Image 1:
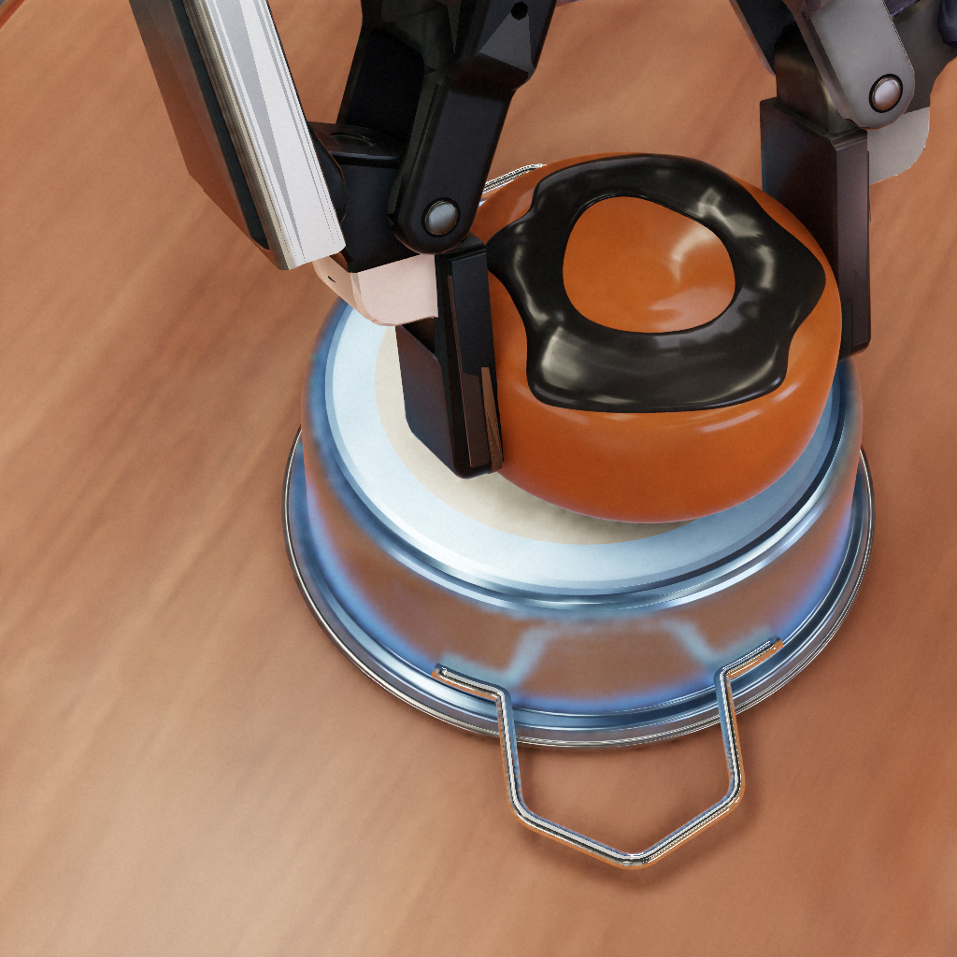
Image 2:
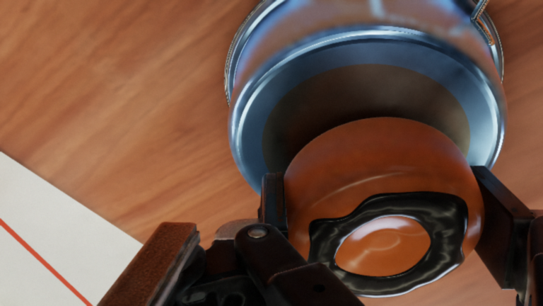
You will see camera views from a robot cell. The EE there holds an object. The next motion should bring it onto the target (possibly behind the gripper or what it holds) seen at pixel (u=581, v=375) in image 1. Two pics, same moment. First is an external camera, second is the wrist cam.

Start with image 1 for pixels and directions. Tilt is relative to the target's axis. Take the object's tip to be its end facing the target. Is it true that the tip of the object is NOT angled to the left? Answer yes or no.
no
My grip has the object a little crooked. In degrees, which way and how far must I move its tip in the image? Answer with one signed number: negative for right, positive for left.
-4°
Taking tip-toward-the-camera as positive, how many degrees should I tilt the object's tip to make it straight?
-4 degrees
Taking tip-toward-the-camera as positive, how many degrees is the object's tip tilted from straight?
4 degrees
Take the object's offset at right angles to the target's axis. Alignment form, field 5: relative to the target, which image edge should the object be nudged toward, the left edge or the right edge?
Left edge
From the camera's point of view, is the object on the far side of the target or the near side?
The near side
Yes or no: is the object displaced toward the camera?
Yes
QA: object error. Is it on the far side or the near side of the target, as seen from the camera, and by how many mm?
Near side, 6.5 mm
